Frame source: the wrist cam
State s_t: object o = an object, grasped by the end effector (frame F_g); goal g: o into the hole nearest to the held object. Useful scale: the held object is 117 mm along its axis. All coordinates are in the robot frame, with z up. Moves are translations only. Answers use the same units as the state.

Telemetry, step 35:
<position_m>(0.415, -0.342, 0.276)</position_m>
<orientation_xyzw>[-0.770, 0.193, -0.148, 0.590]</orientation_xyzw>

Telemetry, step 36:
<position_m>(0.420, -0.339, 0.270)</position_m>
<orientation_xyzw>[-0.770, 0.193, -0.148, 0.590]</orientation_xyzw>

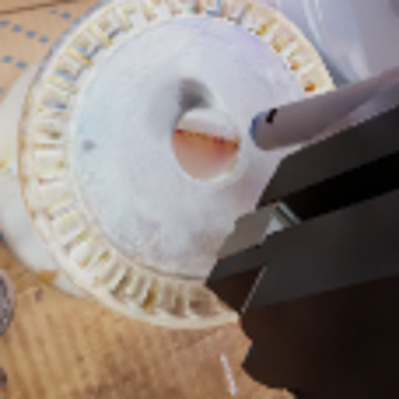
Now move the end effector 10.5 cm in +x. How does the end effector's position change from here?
(0.105, 0.000, 0.000)
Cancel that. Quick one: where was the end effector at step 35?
(0.415, -0.342, 0.276)
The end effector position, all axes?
(0.420, -0.339, 0.270)
